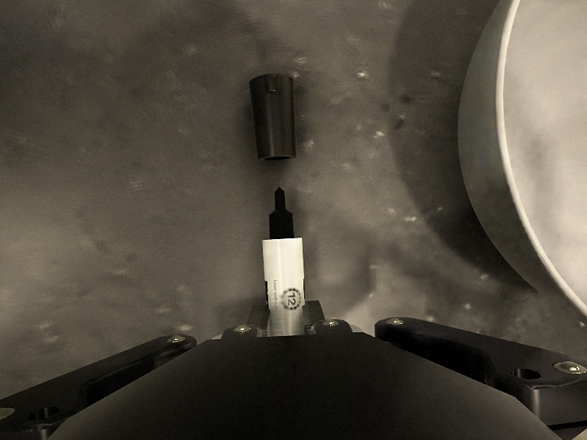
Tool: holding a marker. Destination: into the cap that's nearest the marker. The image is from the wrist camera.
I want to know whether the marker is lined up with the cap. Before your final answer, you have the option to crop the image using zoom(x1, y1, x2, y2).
zoom(210, 120, 350, 260)
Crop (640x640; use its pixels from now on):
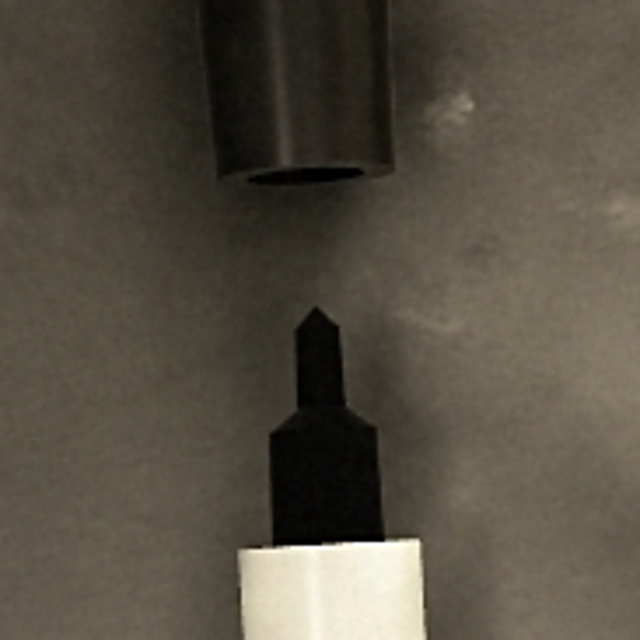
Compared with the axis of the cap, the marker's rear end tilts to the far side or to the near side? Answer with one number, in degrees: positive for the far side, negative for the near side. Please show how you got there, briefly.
If it were straight, the marker would be seen about 86° from end-on
It's seen about 83° from end-on
Its rear end leans 86 - 83 = 3° to the near side, so its leading end points to the far side
Final answer: -3
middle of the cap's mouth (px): [306, 176]
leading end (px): [316, 305]
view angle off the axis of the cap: 82°
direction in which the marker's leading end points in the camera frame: [-0.06, -1.00, 0.05]
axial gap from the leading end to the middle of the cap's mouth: 11.8 mm
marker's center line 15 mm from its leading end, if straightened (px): [328, 476]
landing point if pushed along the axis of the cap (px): [305, 170]
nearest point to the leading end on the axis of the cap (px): [316, 308]
